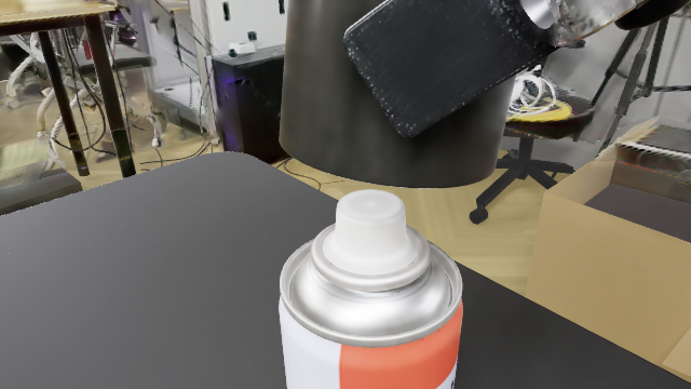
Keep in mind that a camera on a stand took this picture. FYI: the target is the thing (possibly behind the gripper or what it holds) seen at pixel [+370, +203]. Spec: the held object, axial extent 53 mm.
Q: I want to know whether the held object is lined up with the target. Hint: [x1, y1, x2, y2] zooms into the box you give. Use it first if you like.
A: [260, 40, 570, 350]
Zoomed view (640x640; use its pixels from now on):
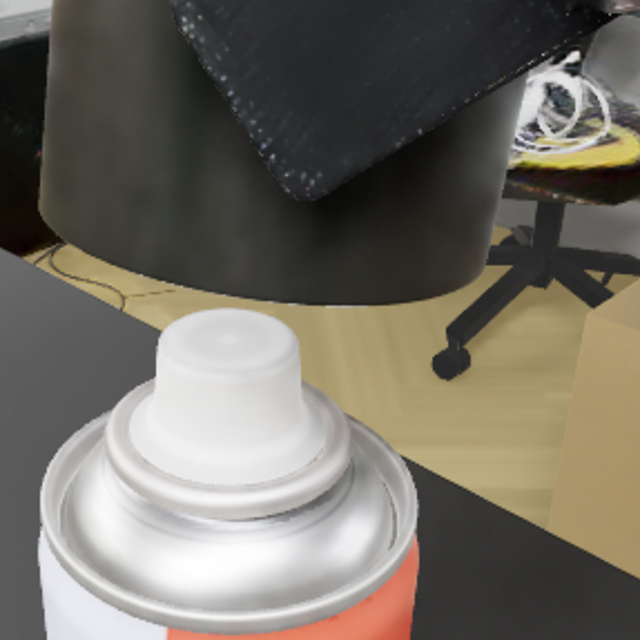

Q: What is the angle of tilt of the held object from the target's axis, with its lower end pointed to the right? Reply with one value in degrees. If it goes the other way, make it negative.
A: -7

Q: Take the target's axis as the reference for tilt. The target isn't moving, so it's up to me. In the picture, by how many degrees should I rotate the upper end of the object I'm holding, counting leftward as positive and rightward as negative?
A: 7°

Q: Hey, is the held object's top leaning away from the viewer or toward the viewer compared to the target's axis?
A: away

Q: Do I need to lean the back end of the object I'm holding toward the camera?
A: Yes.

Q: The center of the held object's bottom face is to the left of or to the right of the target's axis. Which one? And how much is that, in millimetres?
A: right, 3.8 mm

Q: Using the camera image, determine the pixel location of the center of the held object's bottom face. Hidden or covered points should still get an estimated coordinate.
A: [260, 222]

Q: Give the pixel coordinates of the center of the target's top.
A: [227, 337]

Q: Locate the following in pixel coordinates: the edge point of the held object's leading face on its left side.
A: [42, 195]

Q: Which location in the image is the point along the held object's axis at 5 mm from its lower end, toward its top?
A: [266, 181]

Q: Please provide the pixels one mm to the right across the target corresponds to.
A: 8.0

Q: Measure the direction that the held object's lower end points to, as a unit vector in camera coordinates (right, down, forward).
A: [-0.11, 0.92, 0.38]

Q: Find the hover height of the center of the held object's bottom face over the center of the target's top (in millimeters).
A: 15.2 mm

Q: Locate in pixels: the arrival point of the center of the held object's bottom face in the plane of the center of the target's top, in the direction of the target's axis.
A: [258, 334]

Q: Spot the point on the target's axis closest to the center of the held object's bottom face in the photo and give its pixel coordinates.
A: [228, 224]
